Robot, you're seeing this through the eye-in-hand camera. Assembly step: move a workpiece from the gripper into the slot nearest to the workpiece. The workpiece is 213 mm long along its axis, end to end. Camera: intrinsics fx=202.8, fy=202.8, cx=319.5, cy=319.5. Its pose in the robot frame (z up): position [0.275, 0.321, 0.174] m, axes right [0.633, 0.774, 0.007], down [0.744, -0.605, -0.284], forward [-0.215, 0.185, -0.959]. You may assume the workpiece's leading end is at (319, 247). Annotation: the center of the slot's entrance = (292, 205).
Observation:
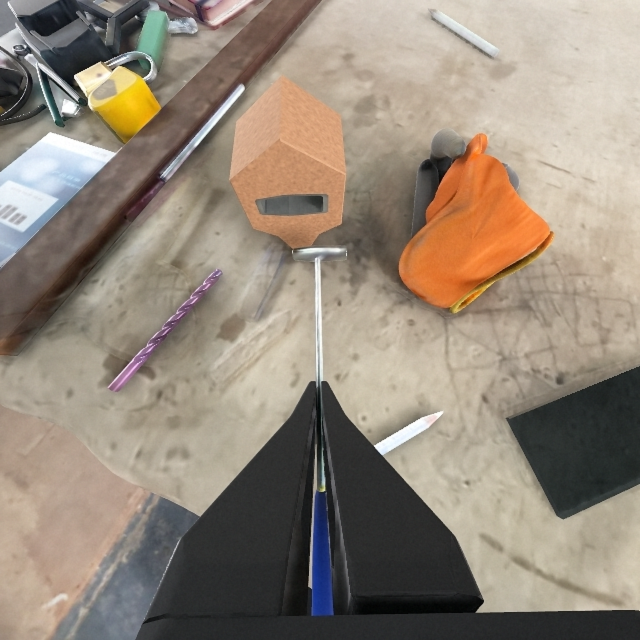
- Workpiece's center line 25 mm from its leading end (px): (320, 276)
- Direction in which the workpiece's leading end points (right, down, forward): [-0.02, -0.92, 0.38]
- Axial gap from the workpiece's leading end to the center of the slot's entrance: 24.0 mm
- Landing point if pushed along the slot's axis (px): (318, 220)

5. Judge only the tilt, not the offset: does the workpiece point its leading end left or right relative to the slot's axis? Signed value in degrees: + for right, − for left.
1

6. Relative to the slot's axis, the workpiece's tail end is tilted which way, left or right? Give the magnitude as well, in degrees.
1° left

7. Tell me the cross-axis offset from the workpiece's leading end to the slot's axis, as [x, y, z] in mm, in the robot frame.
[-10.8, -14.2, 13.6]

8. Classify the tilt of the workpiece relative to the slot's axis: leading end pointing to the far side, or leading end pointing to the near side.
Far side

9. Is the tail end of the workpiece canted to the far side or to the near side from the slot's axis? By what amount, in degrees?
6° to the near side

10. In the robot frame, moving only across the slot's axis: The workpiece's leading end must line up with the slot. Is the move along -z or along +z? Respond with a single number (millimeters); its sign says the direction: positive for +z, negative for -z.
13.6

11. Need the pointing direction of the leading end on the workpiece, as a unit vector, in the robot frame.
[-0.78, 0.61, -0.10]

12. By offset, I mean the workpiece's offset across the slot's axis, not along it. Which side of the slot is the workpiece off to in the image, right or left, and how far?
Right, 18.4 mm

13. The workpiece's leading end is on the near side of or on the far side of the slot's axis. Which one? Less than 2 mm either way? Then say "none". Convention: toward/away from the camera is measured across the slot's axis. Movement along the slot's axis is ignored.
Far side
